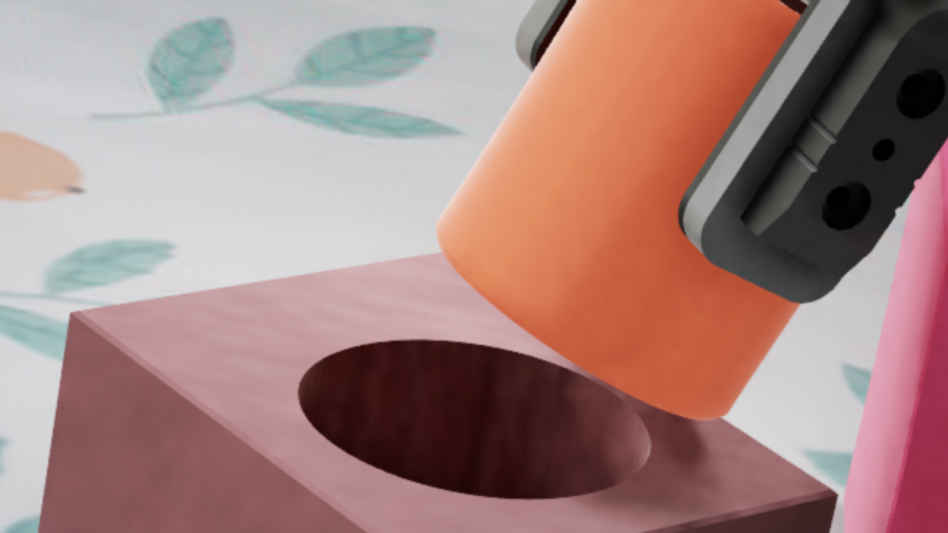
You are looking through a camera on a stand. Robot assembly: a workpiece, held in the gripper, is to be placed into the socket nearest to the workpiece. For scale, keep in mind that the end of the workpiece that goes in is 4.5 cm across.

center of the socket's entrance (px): [474, 416]
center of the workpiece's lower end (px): [578, 324]
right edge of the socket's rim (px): [651, 451]
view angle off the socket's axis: 65°
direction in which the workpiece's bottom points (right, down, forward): [-0.54, 0.82, 0.21]
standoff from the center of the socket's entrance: 13 mm
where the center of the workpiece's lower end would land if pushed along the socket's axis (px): [559, 416]
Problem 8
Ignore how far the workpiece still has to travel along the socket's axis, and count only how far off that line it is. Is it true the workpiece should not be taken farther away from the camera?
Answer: Yes
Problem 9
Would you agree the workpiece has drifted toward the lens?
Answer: No
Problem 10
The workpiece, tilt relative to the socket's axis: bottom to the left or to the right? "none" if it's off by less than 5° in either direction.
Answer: left
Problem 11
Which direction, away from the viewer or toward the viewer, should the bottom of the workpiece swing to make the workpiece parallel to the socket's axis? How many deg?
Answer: 11° away
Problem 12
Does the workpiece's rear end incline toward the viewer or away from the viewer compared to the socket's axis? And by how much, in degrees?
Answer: 11° away
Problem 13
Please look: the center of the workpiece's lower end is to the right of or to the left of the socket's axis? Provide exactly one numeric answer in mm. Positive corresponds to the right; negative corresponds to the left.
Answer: 11
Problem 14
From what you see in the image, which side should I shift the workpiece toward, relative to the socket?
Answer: The left
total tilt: 24°
